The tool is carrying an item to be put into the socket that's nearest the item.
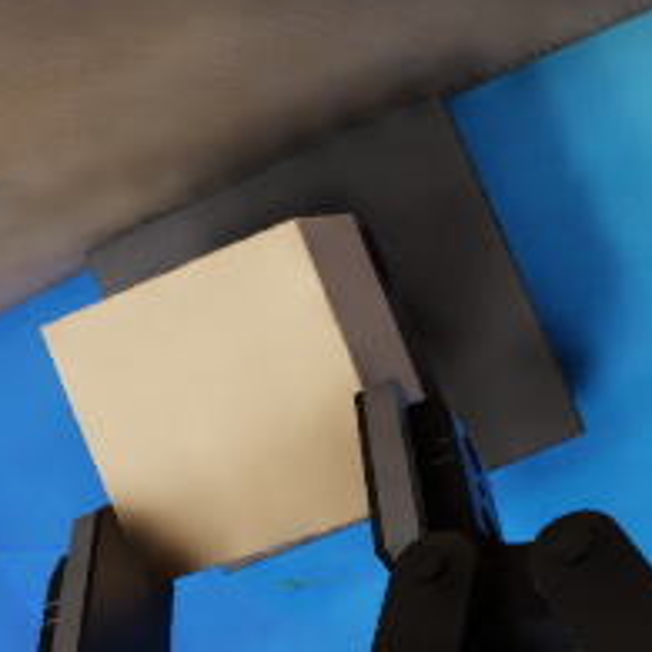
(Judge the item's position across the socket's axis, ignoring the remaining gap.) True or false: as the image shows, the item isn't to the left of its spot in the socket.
False
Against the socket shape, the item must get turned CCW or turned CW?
CCW
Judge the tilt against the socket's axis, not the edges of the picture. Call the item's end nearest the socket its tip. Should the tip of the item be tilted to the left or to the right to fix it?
The tip should be tilted to the left.
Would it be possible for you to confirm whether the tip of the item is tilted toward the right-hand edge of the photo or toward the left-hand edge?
It is tilted toward the right-hand edge.
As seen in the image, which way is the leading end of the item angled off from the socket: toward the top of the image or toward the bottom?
top
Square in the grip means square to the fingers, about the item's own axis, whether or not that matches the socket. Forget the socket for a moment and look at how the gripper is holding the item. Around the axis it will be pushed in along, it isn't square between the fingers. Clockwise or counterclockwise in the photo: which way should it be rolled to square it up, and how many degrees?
counterclockwise, 4 degrees
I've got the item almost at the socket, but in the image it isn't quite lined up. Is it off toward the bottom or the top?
top
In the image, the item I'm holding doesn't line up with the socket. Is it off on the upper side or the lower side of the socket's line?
upper
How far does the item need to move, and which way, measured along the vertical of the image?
3.3 mm toward the bottom
